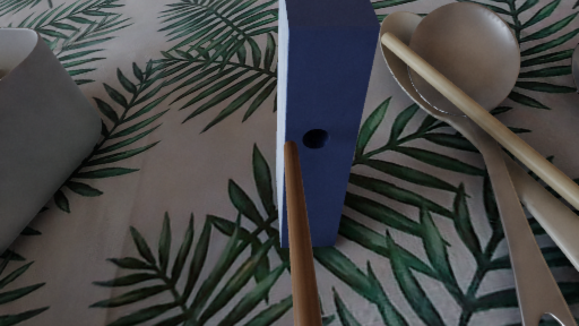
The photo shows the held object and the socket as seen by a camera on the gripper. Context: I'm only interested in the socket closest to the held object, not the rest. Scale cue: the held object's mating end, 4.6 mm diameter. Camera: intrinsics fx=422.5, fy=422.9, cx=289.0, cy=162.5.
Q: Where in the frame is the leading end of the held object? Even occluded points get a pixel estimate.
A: (290, 143)

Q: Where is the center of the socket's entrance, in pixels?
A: (316, 139)

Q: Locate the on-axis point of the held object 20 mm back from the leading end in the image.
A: (296, 206)

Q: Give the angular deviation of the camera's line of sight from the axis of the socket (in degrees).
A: 45°

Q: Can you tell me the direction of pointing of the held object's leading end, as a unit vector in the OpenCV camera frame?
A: [-0.07, -0.74, 0.67]

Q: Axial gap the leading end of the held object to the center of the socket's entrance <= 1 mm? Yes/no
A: No

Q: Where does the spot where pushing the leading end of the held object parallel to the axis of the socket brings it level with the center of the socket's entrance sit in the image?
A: (289, 134)

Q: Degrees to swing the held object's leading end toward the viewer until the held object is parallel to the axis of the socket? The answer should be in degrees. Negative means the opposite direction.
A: 0

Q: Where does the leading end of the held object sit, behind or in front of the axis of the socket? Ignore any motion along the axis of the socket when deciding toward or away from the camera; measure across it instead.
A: In front

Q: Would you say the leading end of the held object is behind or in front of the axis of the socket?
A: In front

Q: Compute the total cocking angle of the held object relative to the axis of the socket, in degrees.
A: 0°

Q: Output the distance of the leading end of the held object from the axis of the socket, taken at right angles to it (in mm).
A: 7.5 mm
